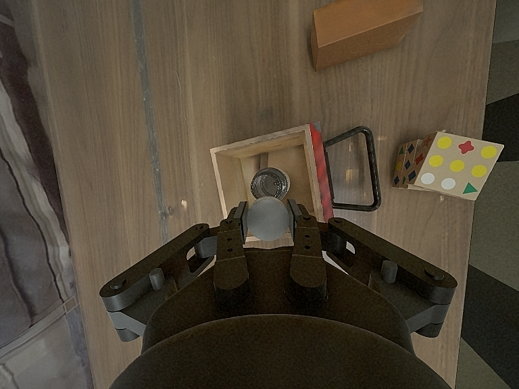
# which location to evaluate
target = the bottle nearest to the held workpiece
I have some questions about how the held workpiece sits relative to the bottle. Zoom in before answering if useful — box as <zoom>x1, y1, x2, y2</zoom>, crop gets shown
<zoom>220, 140, 340, 260</zoom>
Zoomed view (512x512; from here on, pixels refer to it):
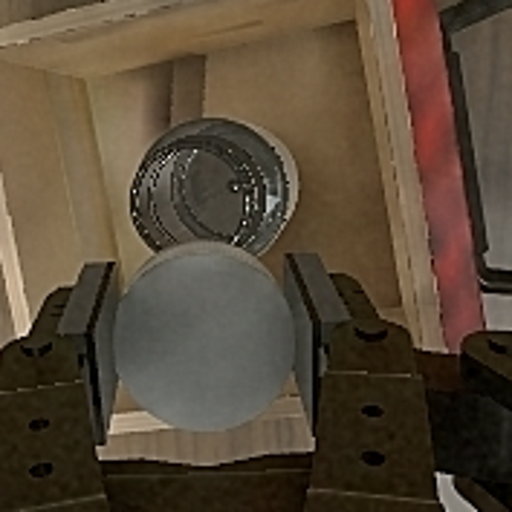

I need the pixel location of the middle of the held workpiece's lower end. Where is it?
(202, 321)

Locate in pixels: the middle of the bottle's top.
(188, 203)

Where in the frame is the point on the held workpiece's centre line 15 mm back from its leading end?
(203, 339)

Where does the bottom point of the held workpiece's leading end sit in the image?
(202, 401)

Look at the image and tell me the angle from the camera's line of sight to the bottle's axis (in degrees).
13°

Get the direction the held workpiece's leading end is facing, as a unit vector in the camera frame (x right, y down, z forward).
[0.04, -0.12, 0.99]

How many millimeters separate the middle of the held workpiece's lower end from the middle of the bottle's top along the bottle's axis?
Hard to tell from nearly end-on: probably 19 to 40 mm. A side view would help.

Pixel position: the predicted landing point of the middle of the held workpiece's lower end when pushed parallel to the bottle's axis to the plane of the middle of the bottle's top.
(225, 293)

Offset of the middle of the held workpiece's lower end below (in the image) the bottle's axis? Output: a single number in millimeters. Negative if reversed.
23.4

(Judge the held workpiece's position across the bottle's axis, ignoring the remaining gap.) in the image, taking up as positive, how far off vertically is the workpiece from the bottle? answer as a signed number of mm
-23.4 mm

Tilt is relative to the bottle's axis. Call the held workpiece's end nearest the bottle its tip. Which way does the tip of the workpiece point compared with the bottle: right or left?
Left

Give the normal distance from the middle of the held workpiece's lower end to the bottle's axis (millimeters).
25.4 mm
